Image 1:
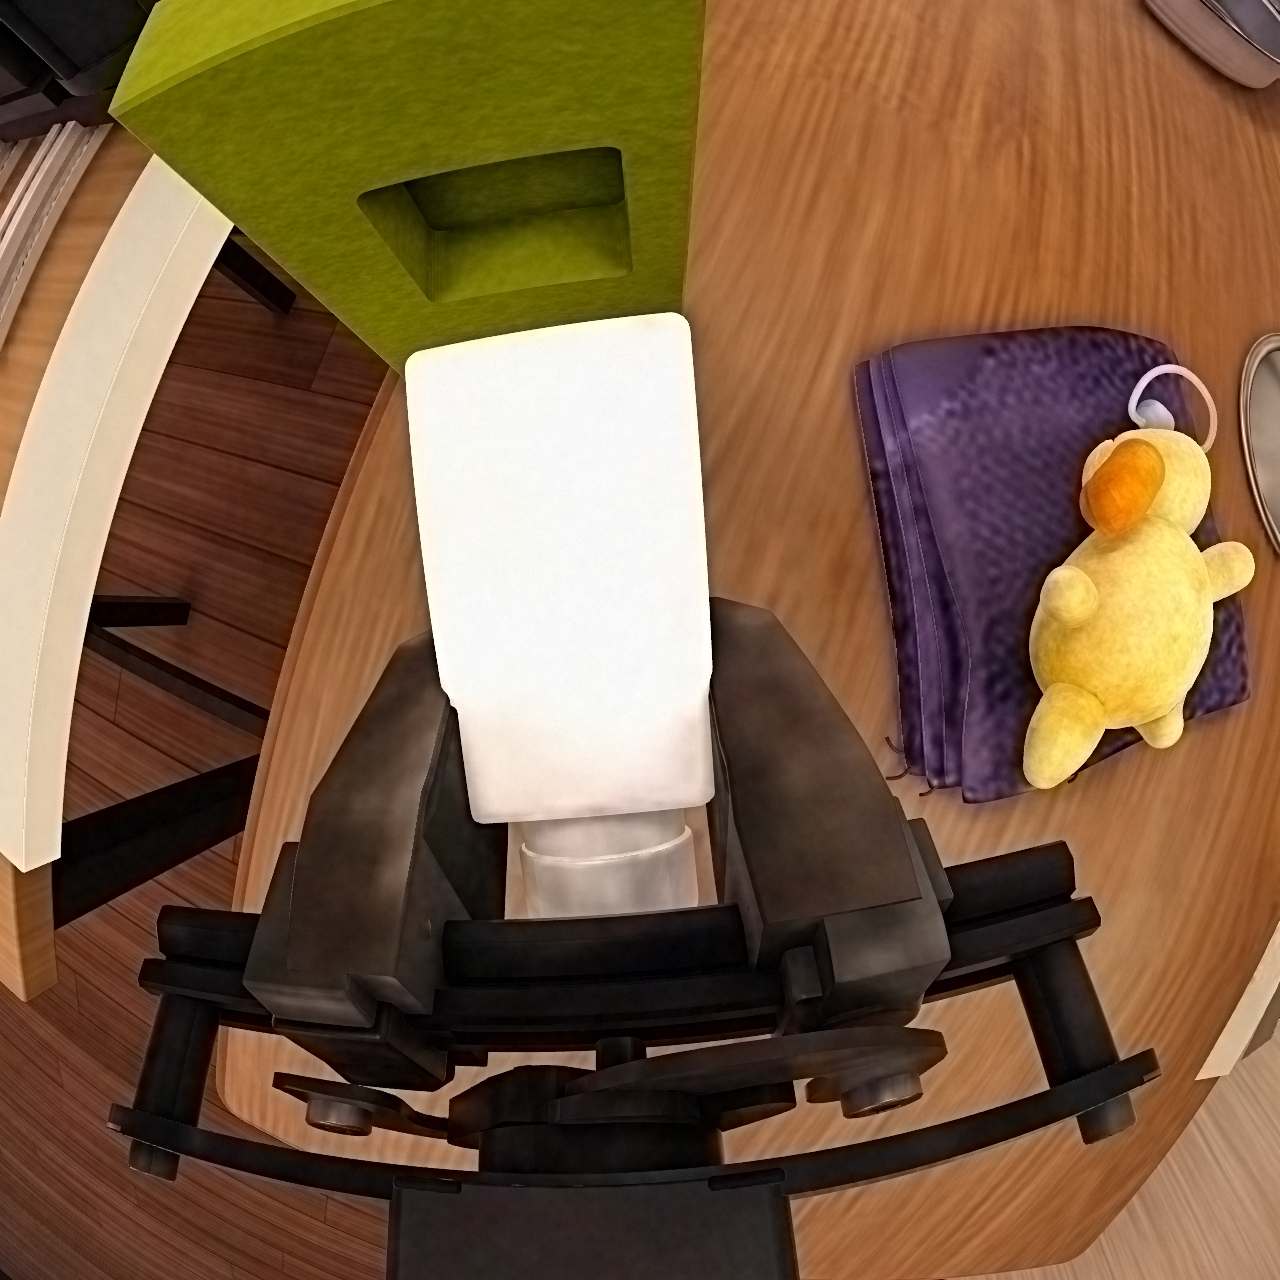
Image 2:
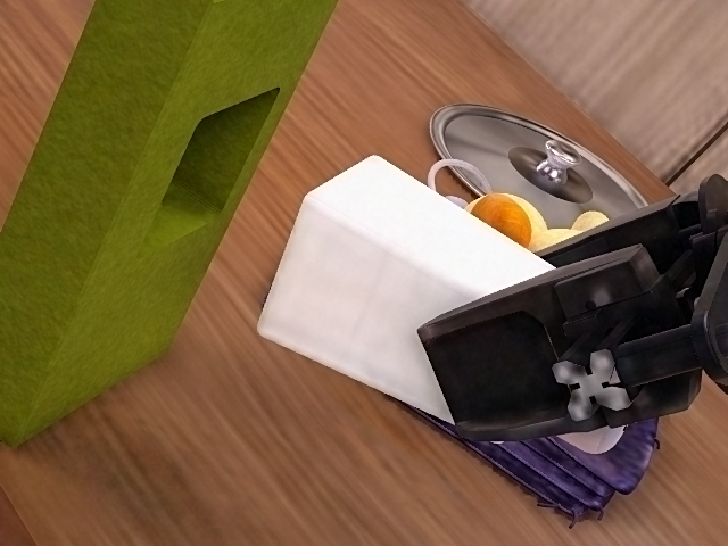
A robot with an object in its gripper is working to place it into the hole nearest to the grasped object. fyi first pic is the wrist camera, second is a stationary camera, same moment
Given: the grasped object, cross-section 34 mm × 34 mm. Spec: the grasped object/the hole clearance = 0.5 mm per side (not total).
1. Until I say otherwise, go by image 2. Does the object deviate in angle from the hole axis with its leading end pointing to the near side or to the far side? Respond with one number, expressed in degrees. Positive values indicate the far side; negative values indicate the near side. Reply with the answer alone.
2
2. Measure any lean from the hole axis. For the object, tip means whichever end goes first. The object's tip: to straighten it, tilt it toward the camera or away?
Toward, by 2°.
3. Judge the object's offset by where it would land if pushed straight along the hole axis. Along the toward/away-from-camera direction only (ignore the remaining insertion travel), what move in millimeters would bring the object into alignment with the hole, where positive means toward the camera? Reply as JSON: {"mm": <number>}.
{"mm": 6.4}
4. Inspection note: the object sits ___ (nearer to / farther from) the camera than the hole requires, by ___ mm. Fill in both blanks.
Farther from, 6.4 mm
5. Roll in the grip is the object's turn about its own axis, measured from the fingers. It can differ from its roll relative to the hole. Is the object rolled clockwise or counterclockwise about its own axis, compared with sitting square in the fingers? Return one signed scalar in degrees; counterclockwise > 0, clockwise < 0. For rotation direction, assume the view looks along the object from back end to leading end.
2
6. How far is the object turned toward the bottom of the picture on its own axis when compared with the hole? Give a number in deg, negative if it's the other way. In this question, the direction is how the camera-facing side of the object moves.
0
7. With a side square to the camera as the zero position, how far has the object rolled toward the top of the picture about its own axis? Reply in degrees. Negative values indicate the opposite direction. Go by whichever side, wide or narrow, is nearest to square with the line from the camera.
-27
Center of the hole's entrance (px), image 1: (509, 234)
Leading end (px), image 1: (561, 385)
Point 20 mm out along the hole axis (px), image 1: (514, 353)
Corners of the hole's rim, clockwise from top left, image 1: (350, 195), (623, 144), (633, 275), (432, 305)
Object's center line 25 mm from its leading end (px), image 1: (576, 560)
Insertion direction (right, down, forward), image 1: [-0.09, -1.00, -0.03]
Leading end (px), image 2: (313, 240)
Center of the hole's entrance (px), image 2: (209, 171)
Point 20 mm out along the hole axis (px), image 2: (287, 225)
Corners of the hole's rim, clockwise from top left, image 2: (199, 119), (282, 84), (218, 217), (133, 262)
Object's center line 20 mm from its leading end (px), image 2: (396, 285)
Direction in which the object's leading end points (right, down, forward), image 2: [-0.85, -0.46, 0.24]
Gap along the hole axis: 0.0247 m
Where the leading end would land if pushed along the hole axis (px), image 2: (219, 175)
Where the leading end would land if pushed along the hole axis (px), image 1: (552, 237)
